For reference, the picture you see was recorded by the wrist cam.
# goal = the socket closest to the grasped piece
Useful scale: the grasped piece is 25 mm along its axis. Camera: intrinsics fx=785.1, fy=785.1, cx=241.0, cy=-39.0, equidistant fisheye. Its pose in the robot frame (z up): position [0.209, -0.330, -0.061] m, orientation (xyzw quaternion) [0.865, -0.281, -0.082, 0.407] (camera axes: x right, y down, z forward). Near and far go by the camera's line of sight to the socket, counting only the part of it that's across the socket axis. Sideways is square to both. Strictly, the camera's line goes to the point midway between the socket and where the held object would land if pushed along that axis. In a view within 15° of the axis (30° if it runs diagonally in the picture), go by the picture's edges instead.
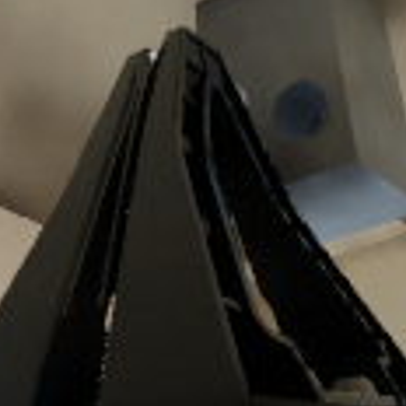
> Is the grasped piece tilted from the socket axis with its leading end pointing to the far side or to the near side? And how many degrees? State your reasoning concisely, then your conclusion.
If it were straight, the grasped piece would be seen about 43° from end-on
It's seen about 41° from end-on
Its back end leans 43 - 41 = 2° to the near side, so its leading end points to the far side
Answer: Far side, 2°

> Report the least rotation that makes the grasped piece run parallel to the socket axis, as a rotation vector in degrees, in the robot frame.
[-2, 0, 1]

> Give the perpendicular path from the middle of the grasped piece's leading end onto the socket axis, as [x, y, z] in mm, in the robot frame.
[9.6, 0.0, -0.7]

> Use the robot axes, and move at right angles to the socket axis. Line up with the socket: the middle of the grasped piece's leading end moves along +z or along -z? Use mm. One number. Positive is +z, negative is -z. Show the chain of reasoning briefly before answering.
Move toward the bottom of the picture ≈ -7.8 mm, along [-0.77, 0.00, 0.64]
Move to the far side ≈ -5.6 mm, along [-0.64, 0.00, -0.77]
z: -7.8 × 0.64 + -5.6 × -0.77 = -0.7 mm
Answer: -0.7

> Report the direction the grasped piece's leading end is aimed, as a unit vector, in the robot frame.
[-0.02, -1.00, -0.03]

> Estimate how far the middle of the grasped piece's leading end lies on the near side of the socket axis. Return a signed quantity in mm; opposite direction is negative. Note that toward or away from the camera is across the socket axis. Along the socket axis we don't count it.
-5.6

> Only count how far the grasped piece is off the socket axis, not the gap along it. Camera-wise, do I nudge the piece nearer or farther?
nearer

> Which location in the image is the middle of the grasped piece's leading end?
[227, 105]

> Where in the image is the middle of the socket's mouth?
[299, 109]

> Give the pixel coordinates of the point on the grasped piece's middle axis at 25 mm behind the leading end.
[152, 53]

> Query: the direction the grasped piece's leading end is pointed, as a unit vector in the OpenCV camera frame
[0.53, 0.50, 0.69]

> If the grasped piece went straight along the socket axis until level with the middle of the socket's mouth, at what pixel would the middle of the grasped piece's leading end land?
[261, 127]

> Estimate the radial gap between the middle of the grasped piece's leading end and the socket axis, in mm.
9.6 mm
